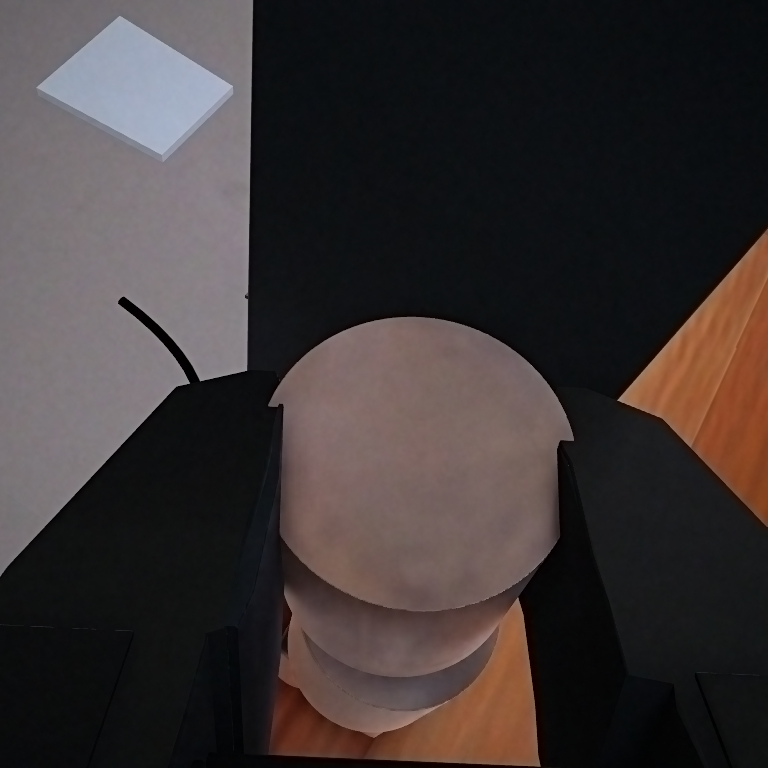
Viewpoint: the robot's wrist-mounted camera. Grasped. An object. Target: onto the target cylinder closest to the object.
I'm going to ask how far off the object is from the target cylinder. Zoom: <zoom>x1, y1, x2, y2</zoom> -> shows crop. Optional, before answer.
<zoom>230, 328, 670, 768</zoom>
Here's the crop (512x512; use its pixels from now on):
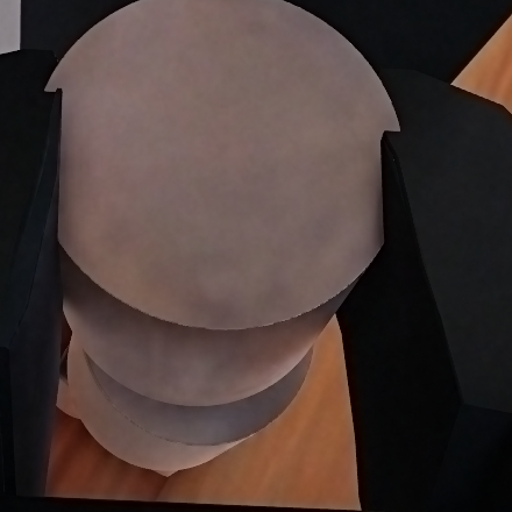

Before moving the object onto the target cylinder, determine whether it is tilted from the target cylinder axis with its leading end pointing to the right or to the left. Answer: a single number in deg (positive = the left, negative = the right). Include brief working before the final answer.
Leading end at (195, 262)
20 mm back along its center line: (209, 190)
If it were straight, that would be at (234, 196)
The difference has a component of 24.3 px to the left
At about 11.51 px/mm, that's 24.3 / 11.51 = 2.1 mm
Its rear end leans asin(2.1 / 20) = 6° that way, so its leading end points to the right
=> -6

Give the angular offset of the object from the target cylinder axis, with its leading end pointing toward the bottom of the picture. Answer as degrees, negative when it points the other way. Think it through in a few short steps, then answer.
Leading end at (195, 262)
20 mm back along its center line: (209, 190)
If it were straight, that would be at (234, 196)
The difference has a component of 5.0 px toward the top of the picture
At about 11.07 px/mm, that's 5.0 / 11.07 = 0.5 mm
Its rear end leans asin(0.5 / 20) = 1° that way, so its leading end points toward the bottom of the picture
=> 1

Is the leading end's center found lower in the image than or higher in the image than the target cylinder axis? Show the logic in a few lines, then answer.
Leading end at (195, 262), target cylinder at (199, 319)
Gap along the axis ≈ 20.8 mm
Pushed straight on, it lands at (166, 310)
Its miss has a component of 7.5 px toward the top of the picture
Scale that way ≈ 8.22 px/mm
Offset = 7.5 / 8.22 = 0.9 mm
=> Higher
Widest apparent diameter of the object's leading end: 277 px
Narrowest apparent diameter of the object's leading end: 267 px
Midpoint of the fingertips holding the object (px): (208, 158)
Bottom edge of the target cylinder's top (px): (200, 447)
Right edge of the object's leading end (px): (332, 263)
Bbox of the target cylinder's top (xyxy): [79, 205, 315, 446]
